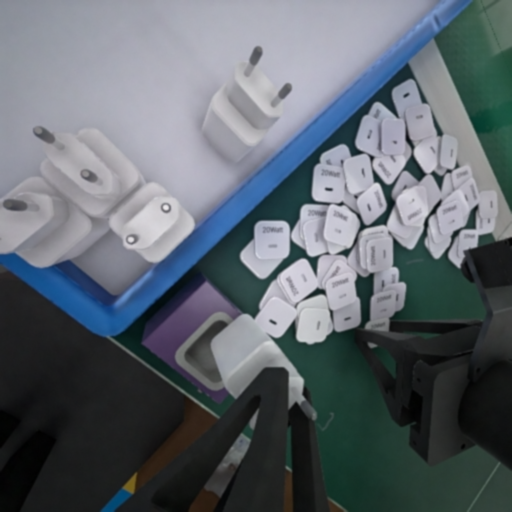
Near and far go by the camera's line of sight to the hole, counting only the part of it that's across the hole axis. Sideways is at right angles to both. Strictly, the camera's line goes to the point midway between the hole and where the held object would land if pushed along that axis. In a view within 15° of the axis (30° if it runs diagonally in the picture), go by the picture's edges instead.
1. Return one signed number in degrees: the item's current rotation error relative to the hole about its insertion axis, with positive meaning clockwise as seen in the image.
6
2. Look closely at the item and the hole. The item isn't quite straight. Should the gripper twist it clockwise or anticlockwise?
anticlockwise
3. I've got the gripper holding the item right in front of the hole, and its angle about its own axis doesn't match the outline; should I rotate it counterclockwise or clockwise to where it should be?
Rotate it 6° counterclockwise.
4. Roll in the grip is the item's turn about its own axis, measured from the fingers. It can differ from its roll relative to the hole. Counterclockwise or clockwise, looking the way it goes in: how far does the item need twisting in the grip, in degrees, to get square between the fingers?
counterclockwise, 7 degrees
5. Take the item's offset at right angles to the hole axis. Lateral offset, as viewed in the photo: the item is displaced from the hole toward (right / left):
Right
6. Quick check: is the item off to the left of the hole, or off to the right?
It's off to the right.
